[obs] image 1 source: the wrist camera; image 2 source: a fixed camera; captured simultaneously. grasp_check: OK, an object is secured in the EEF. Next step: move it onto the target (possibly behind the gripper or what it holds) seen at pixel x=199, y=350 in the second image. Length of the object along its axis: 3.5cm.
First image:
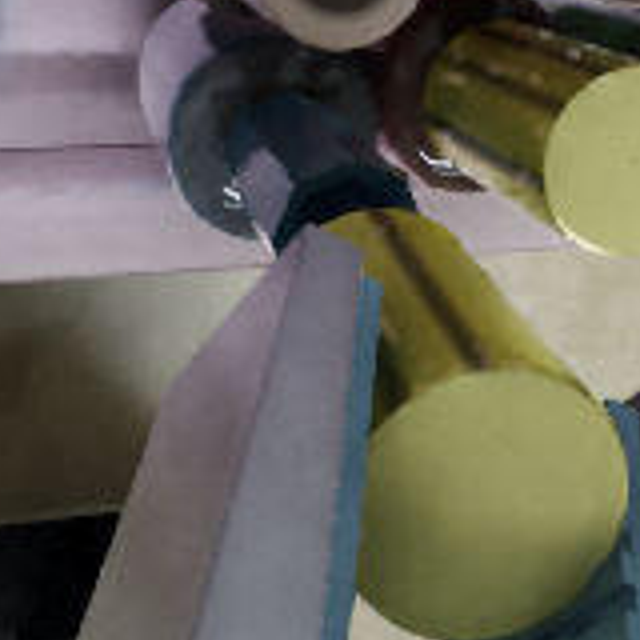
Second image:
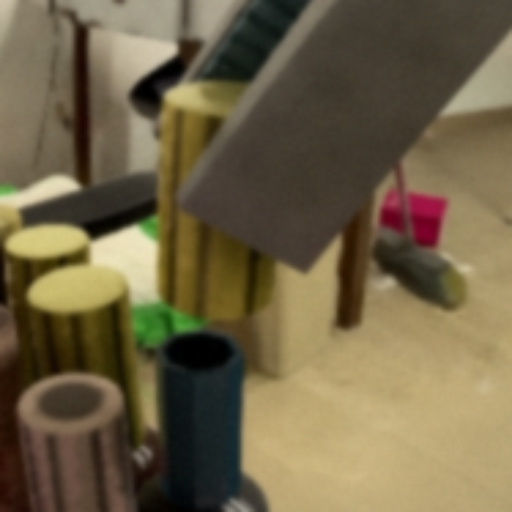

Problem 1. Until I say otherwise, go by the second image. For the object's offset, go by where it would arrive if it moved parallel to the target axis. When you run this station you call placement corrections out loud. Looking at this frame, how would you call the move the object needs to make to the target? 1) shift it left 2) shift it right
1
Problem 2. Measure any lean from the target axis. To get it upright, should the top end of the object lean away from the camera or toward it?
away
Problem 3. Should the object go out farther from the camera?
No
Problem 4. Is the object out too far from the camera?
Yes
